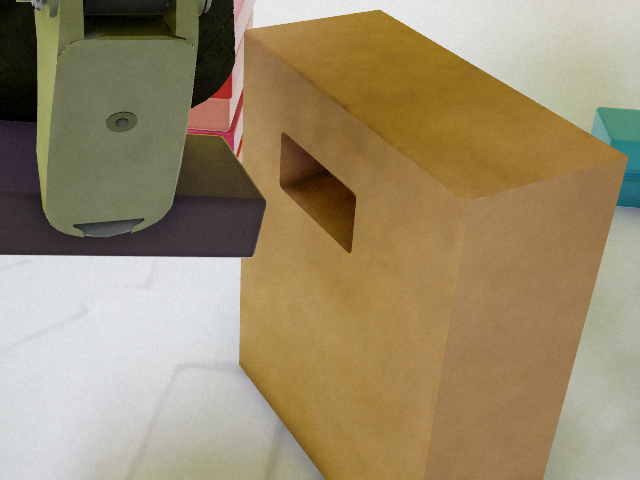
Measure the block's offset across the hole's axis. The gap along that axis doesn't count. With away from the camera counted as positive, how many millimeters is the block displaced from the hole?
-2.8 mm
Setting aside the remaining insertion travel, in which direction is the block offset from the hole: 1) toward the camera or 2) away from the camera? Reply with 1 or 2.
1
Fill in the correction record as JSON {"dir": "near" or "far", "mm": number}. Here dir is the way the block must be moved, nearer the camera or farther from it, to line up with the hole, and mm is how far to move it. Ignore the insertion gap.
{"dir": "far", "mm": 2.8}
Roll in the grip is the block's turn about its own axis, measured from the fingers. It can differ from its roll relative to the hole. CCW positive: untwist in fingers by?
-2°
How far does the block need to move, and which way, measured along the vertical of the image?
2.8 mm toward the bottom
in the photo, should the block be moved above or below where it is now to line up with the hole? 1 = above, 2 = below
2
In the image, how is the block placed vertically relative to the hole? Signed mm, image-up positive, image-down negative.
+2.8 mm
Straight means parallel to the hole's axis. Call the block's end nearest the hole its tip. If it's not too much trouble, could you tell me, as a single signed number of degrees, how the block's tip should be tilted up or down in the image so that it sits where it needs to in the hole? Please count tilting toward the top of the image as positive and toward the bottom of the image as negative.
+15°
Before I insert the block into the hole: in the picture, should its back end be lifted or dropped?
Dropped
